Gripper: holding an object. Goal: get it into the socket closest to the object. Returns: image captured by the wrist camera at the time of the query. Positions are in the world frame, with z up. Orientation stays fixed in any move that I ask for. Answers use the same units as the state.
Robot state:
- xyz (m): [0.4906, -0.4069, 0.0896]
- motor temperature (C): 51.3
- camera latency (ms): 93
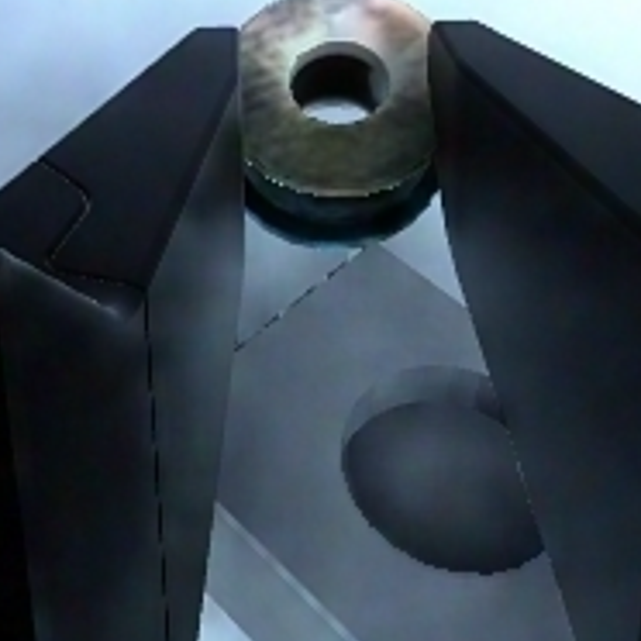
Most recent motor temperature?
51.3 C

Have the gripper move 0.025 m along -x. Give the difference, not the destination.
[-0.0250, 0.0000, 0.0000]
